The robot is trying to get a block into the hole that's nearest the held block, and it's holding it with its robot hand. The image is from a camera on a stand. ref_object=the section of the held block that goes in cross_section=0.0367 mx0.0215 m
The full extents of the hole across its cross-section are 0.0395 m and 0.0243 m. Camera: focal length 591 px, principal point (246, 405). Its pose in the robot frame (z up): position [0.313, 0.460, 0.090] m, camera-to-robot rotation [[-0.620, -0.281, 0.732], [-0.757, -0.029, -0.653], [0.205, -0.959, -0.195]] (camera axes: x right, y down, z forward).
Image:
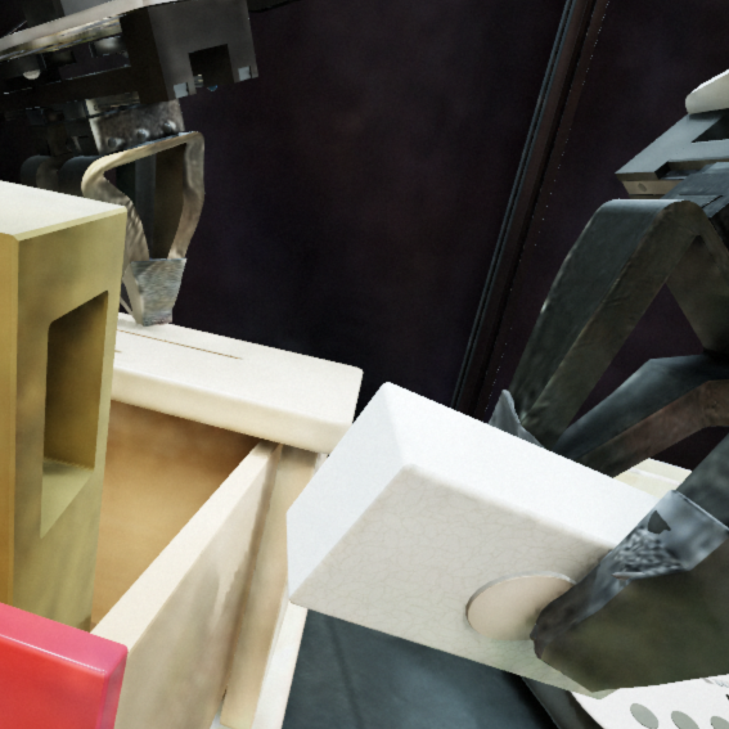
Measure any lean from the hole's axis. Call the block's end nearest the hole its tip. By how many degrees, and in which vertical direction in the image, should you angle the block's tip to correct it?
7° down
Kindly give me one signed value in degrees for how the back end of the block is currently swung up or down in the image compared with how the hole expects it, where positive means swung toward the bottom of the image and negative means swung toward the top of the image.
+7°
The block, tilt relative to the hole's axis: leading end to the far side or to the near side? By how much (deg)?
Near side, 18°
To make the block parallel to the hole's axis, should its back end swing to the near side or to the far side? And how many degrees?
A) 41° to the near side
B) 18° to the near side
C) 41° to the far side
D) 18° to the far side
B
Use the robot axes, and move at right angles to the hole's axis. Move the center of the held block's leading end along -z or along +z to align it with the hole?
+z
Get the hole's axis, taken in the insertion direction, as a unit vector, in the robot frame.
[0.71, 0.70, 0.00]
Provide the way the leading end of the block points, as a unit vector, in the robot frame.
[0.49, 0.85, 0.20]
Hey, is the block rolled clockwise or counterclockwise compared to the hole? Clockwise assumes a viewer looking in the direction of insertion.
Counterclockwise
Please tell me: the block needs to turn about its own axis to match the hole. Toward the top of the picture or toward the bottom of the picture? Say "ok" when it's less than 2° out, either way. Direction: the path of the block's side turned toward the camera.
Up
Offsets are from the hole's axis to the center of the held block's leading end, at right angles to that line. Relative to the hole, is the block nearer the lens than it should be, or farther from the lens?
Nearer
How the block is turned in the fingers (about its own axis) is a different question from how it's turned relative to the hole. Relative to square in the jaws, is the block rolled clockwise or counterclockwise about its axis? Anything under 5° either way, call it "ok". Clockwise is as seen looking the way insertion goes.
Counterclockwise
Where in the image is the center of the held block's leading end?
(334, 493)
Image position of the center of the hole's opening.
(75, 411)
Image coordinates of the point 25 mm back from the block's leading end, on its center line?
(455, 537)
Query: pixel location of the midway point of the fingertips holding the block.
(490, 597)
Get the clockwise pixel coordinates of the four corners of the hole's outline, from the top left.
(48, 323), (109, 288), (94, 472), (39, 541)
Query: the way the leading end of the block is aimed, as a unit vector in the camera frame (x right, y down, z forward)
[-0.91, -0.36, -0.23]
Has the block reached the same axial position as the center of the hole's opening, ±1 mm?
No
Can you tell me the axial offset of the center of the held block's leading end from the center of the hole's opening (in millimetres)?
47 mm
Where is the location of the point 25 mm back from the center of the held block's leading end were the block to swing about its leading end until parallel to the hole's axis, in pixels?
(481, 527)
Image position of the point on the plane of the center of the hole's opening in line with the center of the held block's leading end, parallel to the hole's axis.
(68, 430)
